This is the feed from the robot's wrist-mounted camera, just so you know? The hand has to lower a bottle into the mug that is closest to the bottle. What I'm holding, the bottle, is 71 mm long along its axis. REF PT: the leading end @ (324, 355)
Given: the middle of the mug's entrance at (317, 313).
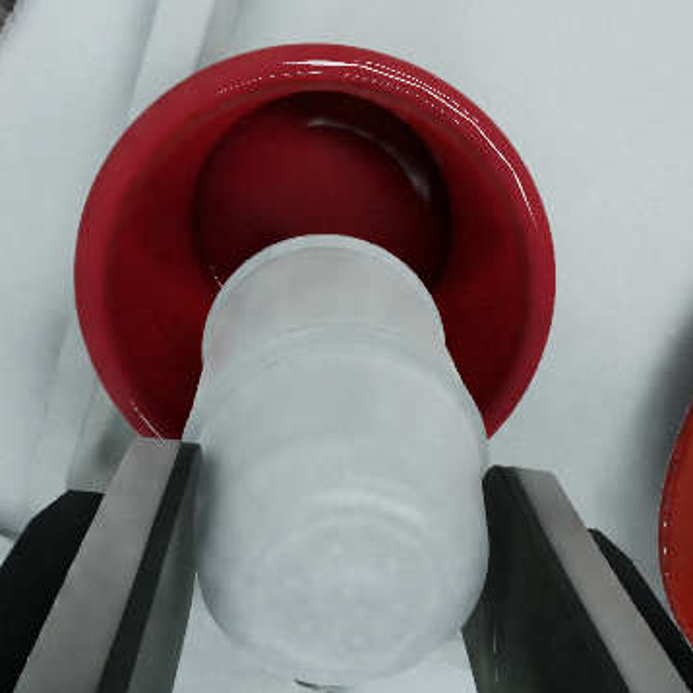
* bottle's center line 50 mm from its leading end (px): (337, 486)
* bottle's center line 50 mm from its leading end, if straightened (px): (331, 509)
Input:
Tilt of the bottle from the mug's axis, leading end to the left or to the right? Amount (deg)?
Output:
left, 0.9°
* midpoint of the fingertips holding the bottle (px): (337, 510)
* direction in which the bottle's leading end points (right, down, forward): [-0.07, -0.39, 0.92]
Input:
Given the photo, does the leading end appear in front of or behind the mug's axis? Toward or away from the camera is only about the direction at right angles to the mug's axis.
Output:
behind
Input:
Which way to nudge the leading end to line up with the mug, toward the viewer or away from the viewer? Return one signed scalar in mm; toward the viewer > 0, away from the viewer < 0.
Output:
7
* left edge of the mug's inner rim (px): (99, 319)
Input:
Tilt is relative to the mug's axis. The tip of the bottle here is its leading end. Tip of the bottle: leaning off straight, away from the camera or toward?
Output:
Away
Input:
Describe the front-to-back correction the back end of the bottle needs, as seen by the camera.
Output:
Leaning away from the camera
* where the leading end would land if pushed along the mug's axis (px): (324, 349)
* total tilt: 3.9°
